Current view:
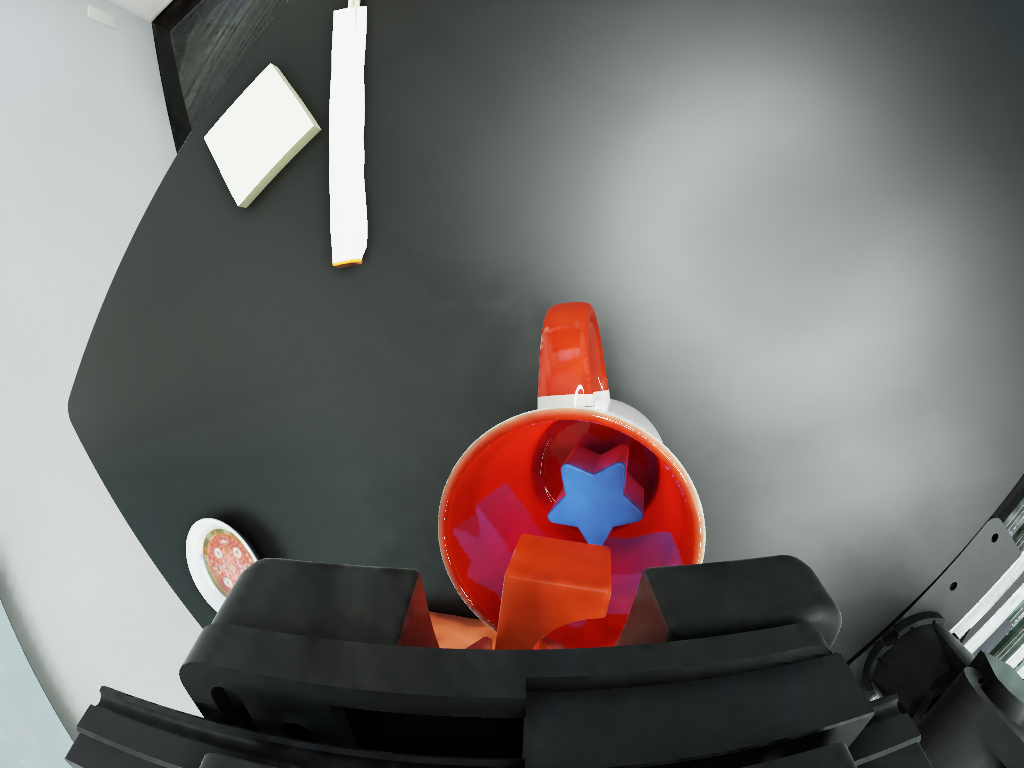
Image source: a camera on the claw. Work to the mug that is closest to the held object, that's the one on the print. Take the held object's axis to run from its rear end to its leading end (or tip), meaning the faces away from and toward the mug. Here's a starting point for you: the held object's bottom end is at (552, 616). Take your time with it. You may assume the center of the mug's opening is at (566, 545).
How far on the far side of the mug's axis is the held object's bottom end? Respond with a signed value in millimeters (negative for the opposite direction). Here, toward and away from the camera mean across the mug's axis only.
+27
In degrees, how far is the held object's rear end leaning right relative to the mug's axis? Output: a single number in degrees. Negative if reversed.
+5.1
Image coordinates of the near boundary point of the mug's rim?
(607, 425)
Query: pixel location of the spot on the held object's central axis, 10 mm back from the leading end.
(549, 632)
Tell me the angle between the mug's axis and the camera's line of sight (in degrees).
24.1 deg
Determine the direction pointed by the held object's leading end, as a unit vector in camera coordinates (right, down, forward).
[0.17, -0.11, 0.98]
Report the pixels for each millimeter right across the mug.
3.1
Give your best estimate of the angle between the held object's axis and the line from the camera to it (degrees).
32.5 deg
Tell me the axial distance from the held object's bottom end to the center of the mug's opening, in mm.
2 mm
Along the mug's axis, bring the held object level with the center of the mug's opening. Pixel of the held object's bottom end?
(553, 613)
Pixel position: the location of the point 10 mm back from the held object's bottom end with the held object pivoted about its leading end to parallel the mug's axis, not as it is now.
(546, 631)
